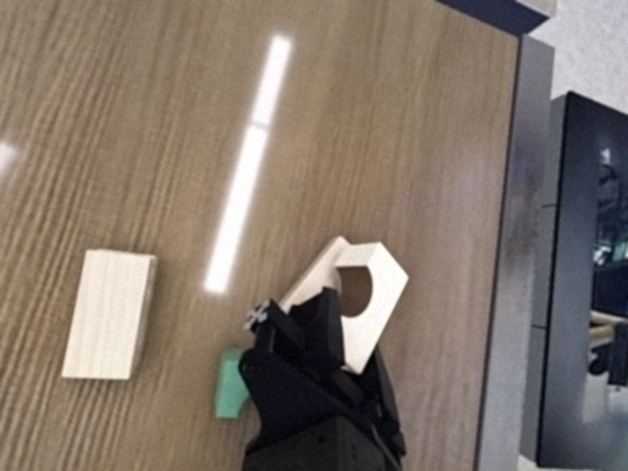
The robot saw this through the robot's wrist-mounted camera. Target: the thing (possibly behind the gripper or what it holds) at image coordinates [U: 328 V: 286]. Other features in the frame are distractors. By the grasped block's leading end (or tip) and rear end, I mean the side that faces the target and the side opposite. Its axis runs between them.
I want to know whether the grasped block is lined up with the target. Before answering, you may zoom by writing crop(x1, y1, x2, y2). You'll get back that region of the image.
crop(220, 180, 440, 400)
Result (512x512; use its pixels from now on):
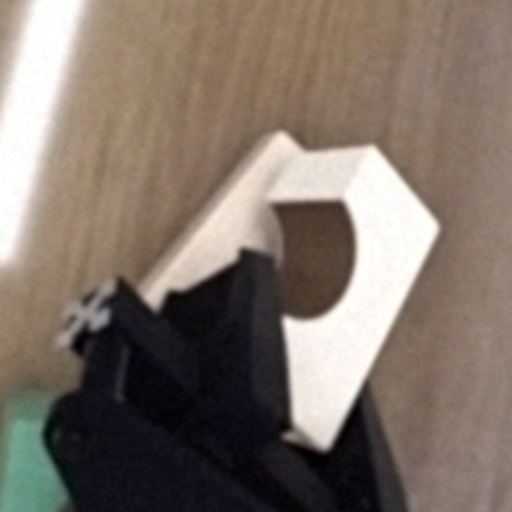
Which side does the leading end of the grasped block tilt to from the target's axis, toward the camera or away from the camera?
Toward
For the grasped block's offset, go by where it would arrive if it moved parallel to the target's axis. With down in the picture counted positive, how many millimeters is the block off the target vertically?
8.0 mm
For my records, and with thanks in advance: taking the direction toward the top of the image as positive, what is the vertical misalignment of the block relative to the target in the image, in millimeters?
-8.0 mm
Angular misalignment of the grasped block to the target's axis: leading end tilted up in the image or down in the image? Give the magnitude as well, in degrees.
Down, 6°
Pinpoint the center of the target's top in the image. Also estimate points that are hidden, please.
[252, 247]
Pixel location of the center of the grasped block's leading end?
[267, 284]
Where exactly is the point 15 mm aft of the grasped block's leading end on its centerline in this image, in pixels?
[309, 288]
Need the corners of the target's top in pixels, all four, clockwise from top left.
[281, 128], [356, 197], [222, 372], [139, 302]
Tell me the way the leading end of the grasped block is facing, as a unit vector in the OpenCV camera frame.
[-0.59, 0.09, 0.80]
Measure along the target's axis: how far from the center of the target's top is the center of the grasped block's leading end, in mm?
12.9 mm
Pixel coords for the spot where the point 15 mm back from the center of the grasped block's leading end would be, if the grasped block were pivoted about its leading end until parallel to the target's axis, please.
[290, 291]
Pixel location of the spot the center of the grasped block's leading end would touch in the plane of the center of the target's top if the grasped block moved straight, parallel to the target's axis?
[250, 279]
